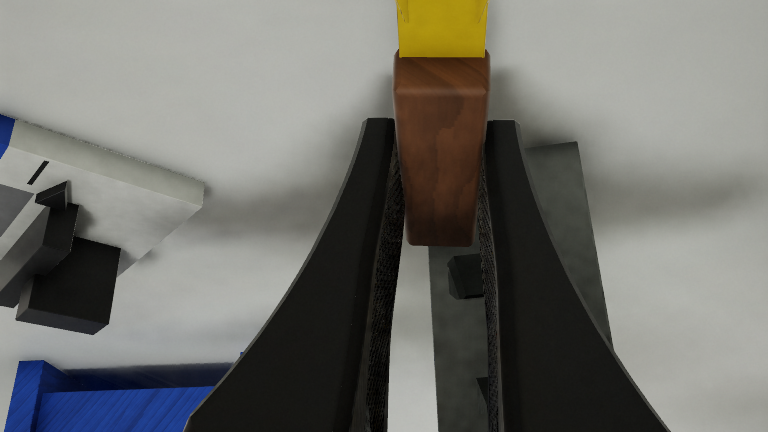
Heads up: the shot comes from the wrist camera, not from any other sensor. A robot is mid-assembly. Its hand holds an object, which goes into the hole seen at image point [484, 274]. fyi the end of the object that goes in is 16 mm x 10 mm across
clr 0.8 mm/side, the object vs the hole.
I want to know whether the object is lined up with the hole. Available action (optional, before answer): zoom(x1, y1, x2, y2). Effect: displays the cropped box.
zoom(280, 30, 600, 350)
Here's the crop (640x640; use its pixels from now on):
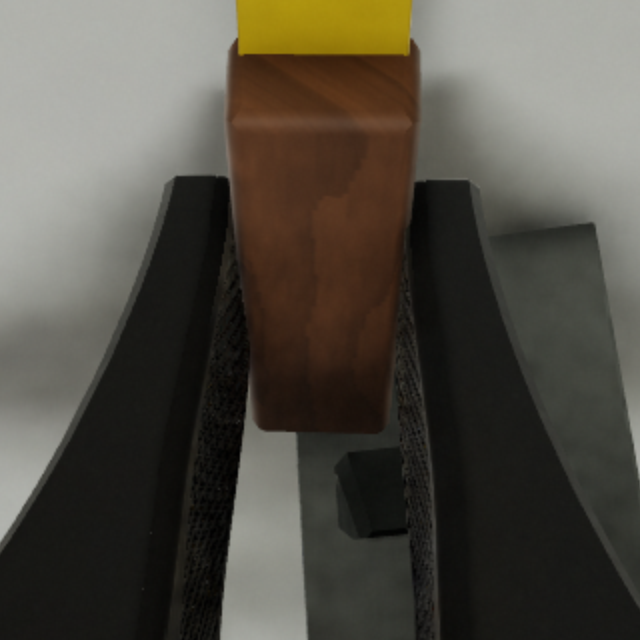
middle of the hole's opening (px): [408, 489]
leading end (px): [321, 399]
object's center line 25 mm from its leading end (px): [321, 296]
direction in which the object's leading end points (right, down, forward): [0.07, 0.44, 0.89]
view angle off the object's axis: 25.2 degrees
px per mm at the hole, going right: 8.3
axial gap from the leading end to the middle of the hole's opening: 11 mm
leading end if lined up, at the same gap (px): [399, 454]
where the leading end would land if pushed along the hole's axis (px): [333, 436]

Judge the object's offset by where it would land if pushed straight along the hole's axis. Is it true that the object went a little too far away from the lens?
Yes

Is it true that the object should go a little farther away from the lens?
No

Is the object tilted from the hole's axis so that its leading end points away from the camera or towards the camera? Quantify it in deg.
3.2 degrees away

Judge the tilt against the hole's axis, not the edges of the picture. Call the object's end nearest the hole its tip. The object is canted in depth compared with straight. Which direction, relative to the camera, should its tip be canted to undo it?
Toward the camera

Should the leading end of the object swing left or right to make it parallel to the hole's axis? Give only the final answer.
right

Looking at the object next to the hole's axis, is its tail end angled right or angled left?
right

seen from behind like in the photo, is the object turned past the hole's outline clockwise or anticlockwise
clockwise

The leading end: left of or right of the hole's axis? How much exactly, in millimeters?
7 mm left

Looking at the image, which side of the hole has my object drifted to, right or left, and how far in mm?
Left, 7 mm
